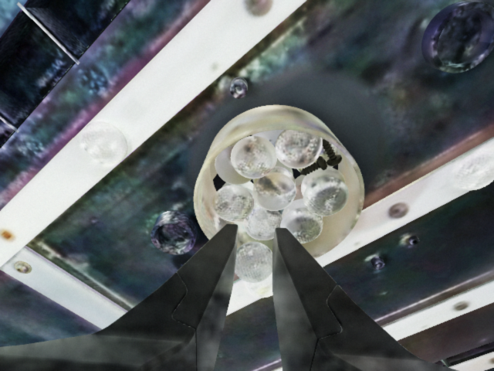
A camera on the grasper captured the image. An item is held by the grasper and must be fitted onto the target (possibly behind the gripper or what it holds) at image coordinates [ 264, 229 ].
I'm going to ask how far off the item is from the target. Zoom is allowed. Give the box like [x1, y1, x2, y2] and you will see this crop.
[200, 200, 310, 310]
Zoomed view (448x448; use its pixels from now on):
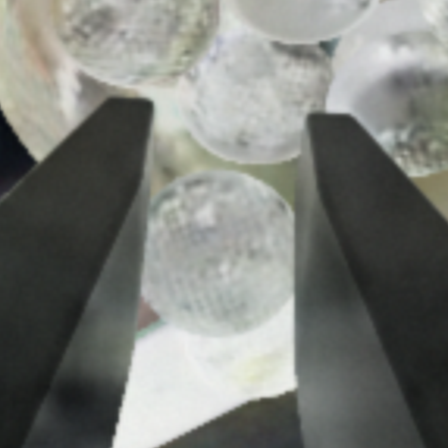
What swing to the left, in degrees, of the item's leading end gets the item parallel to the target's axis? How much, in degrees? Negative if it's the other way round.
-1
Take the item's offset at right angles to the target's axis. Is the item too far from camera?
Yes
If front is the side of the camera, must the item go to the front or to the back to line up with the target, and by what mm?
To the front, 8.1 mm.
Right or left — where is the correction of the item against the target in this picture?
Right
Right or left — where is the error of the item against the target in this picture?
Left
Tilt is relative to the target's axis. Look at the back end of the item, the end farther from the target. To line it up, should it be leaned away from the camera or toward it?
Away
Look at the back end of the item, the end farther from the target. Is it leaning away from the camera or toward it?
Toward it
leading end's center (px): [217, 249]
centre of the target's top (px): [260, 119]
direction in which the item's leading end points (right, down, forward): [0.01, -0.17, 0.99]
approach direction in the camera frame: [0.01, -0.52, 0.85]
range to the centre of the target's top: 11.4 cm
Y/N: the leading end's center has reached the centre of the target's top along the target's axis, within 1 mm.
no
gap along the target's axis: 8.2 mm
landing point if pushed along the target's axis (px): [216, 187]
